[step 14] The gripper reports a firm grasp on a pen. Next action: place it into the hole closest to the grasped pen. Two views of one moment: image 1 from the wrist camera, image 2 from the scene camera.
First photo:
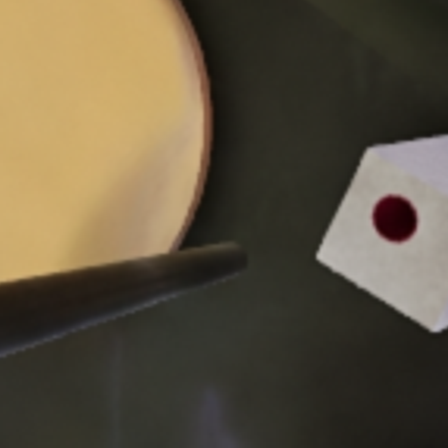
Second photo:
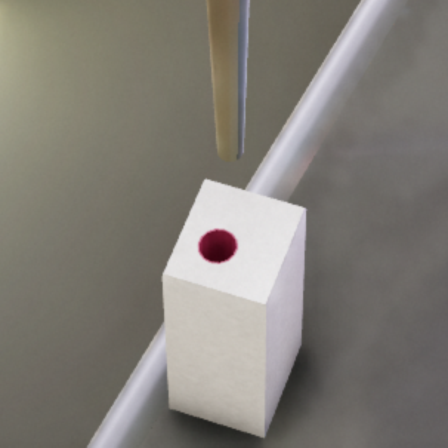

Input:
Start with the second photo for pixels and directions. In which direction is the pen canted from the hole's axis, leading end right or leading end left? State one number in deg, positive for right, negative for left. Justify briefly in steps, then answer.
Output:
Leading end at (230, 154)
30 mm back along its center line: (228, 26)
If it were straight, that would be at (229, 27)
The difference has a component of 1.2 px left
At about 7.33 px/mm, that's 1.2 / 7.33 = 0.2 mm
Its rear end leans asin(0.2 / 30) = 0° that way
Answer: 0
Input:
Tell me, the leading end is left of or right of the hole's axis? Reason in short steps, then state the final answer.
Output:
Leading end at (230, 154), hole at (217, 246)
Gap along the axis ≈ 33.6 mm
Pushed straight in, it lands at (231, 277)
Its miss has a component of 13.3 px right
Scale that way ≈ 6.27 px/mm
Offset = 13.3 / 6.27 = 2.1 mm
Answer: right
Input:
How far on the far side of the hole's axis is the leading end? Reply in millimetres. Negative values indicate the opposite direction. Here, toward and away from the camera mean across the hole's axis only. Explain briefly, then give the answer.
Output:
The second photo: leading end at (230, 154), hole at (217, 246)
The first photo: leading end at (236, 257), hole at (395, 218)
Let g be the gap along the axis, d the offset away from the second photo's camera, and s the offset to the right in the second photo
s ≈ 2.1 mm
In the second photo it looks 13.3 mm out along the axis: 0.55 g + 0.84 d = 13.3
In the first photo it looks 19.0 mm out along the axis: 0.39 g - 0.84 d + 0.37 s = 19.0
Solving: g = 33.5 mm, d = -6.1 mm
Answer: -6.1
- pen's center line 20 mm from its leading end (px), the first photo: (148, 280)
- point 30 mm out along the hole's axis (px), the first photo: (297, 245)
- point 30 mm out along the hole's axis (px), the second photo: (215, 136)
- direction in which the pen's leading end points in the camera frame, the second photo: [0.01, 0.58, 0.81]
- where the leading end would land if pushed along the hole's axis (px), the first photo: (352, 226)
